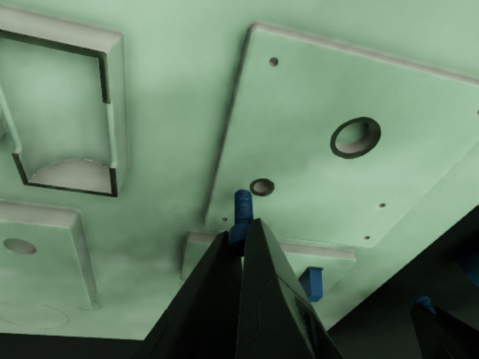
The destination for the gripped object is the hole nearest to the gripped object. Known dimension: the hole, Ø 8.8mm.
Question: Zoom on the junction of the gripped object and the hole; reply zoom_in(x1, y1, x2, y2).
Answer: zoom_in(170, 100, 310, 240)
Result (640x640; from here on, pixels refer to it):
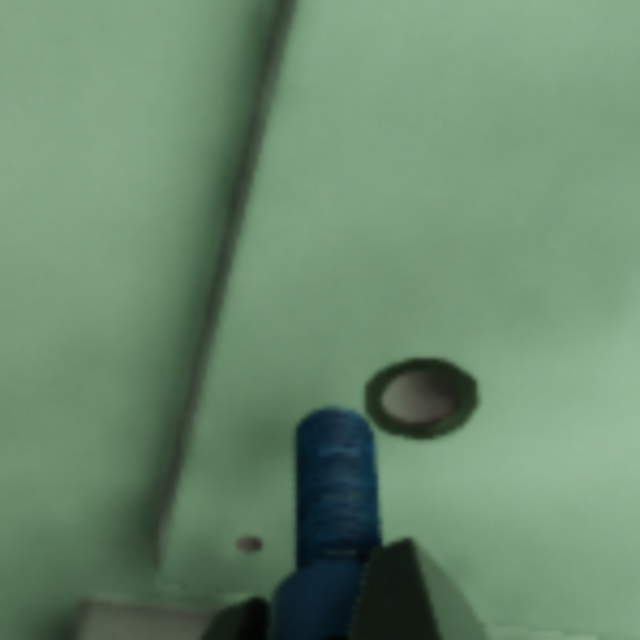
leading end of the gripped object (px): (334, 434)
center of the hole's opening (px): (421, 399)
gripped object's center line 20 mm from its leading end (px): (340, 601)
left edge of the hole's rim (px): (381, 403)
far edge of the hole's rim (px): (422, 427)
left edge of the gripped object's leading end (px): (294, 437)
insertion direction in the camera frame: [-0.02, -0.68, 0.73]
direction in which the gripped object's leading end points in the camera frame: [-0.02, -0.69, 0.72]
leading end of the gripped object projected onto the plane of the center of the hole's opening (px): (330, 343)
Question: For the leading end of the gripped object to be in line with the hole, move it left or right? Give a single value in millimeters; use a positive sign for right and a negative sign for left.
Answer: 9.3
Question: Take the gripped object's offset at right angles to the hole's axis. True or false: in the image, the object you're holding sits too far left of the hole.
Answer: True
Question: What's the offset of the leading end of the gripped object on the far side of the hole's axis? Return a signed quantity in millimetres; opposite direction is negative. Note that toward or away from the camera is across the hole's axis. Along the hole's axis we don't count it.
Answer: -9.5
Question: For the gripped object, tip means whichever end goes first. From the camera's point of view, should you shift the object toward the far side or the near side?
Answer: The far side
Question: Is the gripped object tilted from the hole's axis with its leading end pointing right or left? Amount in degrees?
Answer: right, 1°
